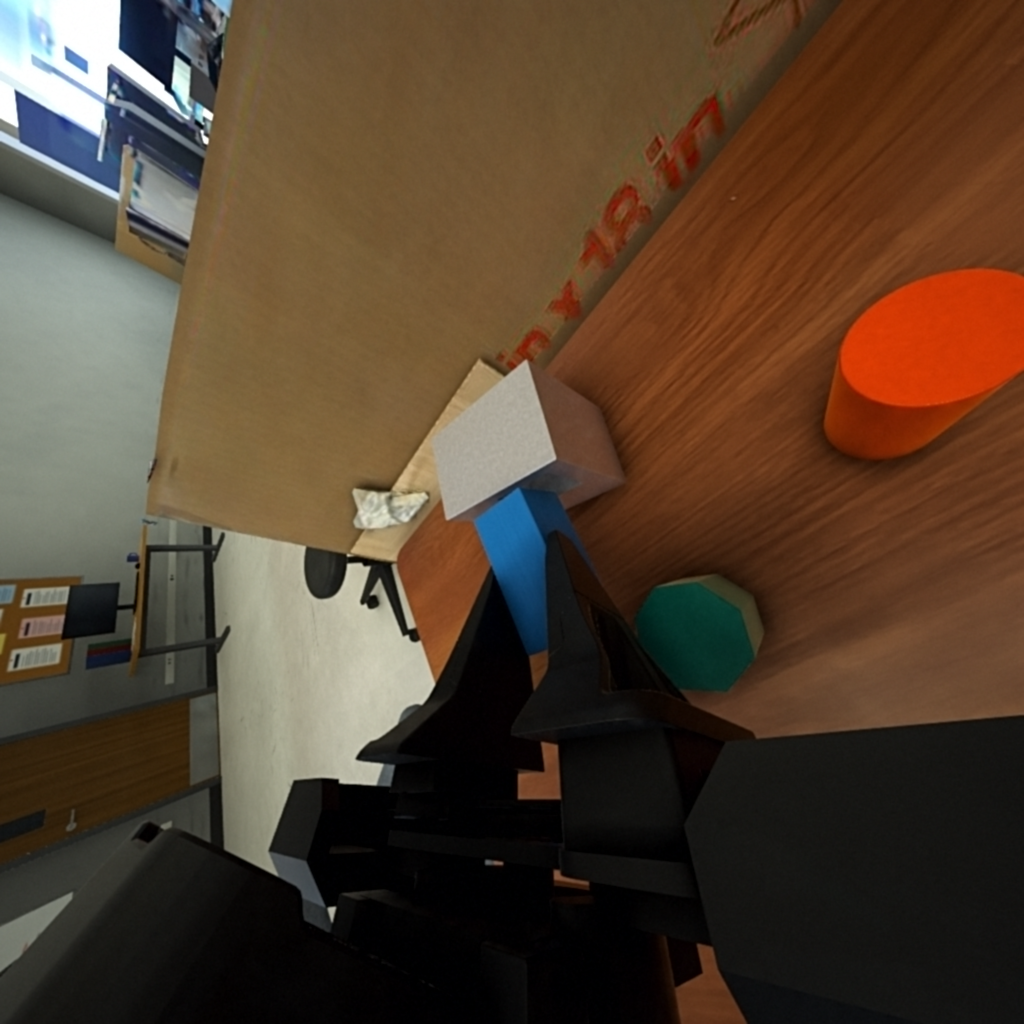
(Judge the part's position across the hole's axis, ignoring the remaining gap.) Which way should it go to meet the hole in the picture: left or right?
Right
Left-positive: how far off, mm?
13.0 mm
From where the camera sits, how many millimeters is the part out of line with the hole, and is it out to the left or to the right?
13.0 mm, to the left
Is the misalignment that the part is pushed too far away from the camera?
No
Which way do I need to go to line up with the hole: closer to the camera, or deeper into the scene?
Deeper into the scene.
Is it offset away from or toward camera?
Toward
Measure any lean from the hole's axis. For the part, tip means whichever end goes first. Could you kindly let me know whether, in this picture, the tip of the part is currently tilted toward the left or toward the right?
The tip is tilted toward the left.
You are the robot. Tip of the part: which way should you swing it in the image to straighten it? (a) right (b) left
a
